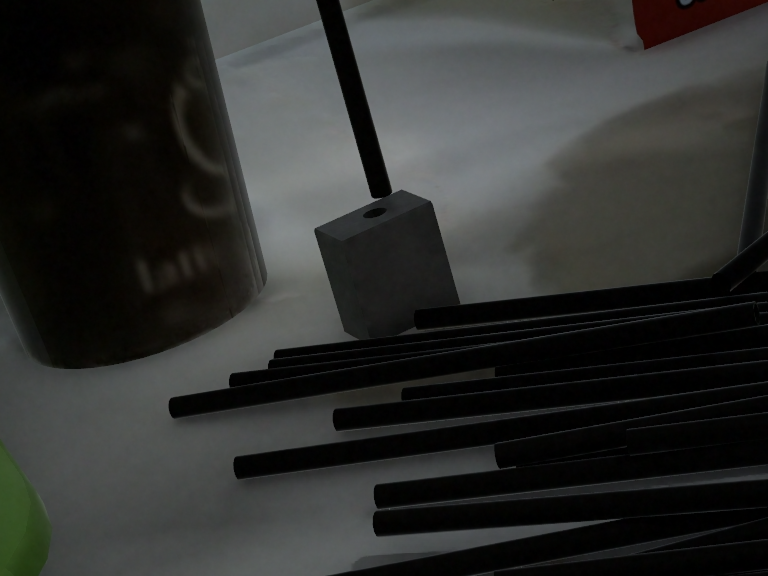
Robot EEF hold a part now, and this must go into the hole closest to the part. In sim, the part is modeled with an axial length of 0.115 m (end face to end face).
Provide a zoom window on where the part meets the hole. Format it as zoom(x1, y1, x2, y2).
zoom(300, 70, 500, 270)
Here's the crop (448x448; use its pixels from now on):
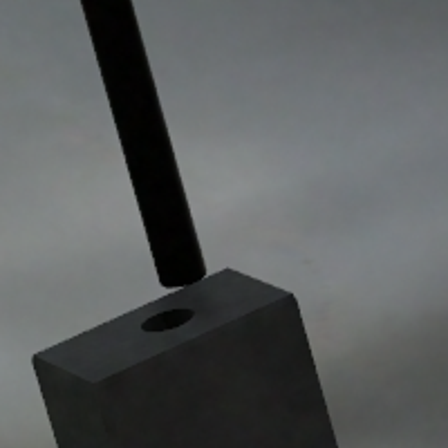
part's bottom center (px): (183, 277)
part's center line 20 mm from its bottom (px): (124, 66)
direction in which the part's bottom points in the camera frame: [0.25, 0.89, 0.38]
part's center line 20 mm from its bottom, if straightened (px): (122, 65)
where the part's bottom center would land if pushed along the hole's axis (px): (194, 316)
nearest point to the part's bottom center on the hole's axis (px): (156, 281)
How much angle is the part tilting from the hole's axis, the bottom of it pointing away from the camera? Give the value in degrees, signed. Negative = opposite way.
1
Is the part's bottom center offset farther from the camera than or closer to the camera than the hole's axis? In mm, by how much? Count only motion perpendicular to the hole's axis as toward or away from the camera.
closer, 1.0 mm
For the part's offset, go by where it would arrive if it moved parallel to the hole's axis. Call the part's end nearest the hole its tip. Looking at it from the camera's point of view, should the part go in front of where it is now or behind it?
behind
